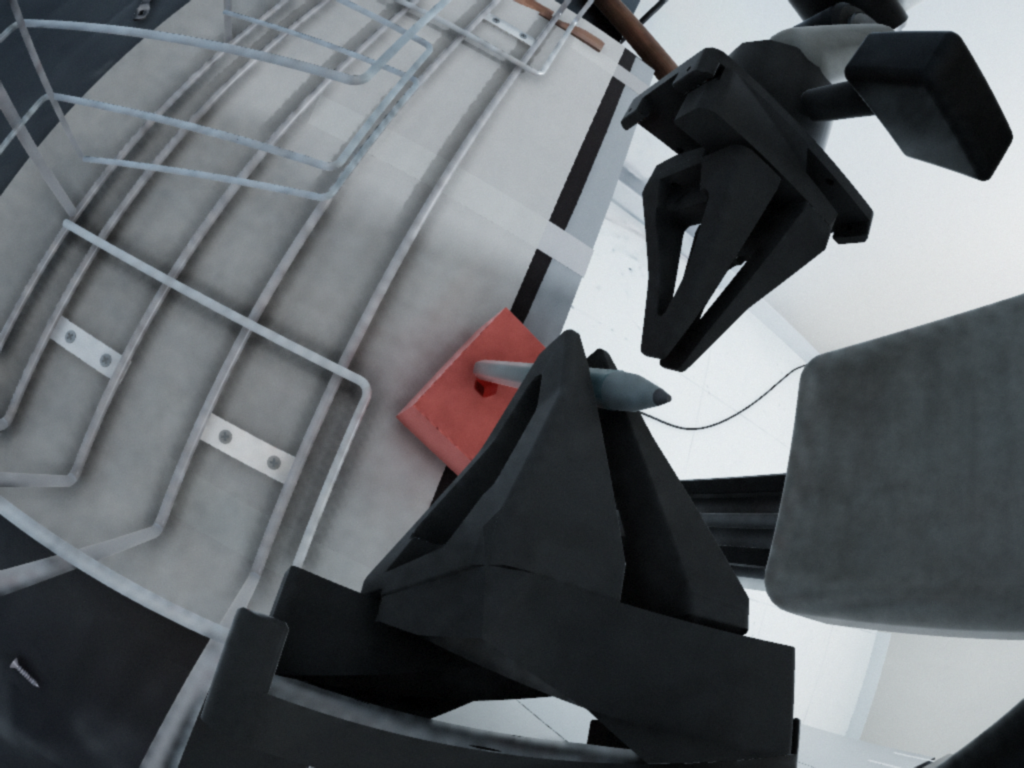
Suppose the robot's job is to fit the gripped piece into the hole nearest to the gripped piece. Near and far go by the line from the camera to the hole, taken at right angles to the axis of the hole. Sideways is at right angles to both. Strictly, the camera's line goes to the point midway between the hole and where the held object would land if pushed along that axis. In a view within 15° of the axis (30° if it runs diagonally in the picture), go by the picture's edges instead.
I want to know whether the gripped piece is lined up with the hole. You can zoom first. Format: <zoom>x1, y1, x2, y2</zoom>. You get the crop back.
<zoom>450, 330, 550, 430</zoom>
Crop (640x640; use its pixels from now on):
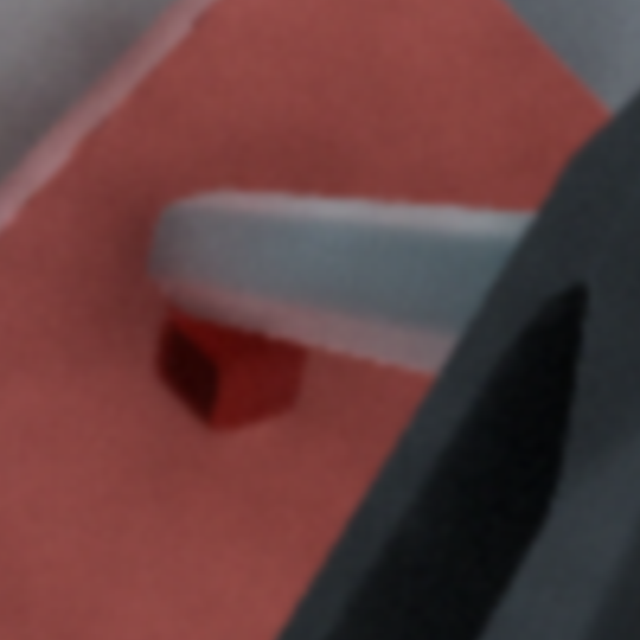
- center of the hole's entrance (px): (233, 349)
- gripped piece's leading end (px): (206, 253)
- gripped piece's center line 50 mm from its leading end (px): (445, 290)
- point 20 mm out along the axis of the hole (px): (349, 290)
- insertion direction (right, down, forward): [-0.41, 0.19, 0.89]
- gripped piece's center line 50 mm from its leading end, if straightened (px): (542, 54)
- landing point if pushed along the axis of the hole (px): (188, 264)
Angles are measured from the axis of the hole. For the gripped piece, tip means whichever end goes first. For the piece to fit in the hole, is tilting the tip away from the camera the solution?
No
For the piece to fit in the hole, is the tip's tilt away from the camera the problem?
Yes
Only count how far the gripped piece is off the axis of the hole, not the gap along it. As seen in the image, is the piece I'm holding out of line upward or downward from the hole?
upward
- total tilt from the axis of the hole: 16 deg
